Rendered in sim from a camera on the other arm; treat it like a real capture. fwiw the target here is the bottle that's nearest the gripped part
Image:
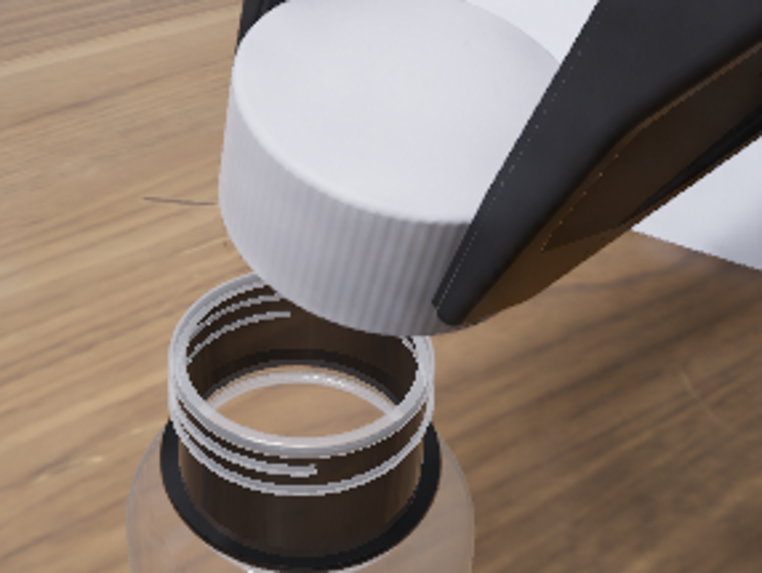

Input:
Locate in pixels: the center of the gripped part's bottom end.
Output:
(379, 210)

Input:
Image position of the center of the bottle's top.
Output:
(301, 344)

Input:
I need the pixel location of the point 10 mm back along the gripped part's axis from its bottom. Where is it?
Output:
(396, 146)

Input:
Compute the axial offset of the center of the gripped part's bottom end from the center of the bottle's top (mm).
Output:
20 mm

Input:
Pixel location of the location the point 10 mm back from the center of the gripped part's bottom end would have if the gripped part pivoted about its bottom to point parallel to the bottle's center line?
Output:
(383, 133)

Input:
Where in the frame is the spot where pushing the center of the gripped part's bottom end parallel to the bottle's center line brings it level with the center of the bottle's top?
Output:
(373, 349)

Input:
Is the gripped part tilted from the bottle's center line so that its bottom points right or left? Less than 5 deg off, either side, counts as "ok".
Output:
Left

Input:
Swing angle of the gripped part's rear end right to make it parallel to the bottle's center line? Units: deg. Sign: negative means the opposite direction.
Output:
-8

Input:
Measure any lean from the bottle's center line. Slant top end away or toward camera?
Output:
away

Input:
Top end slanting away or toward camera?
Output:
toward
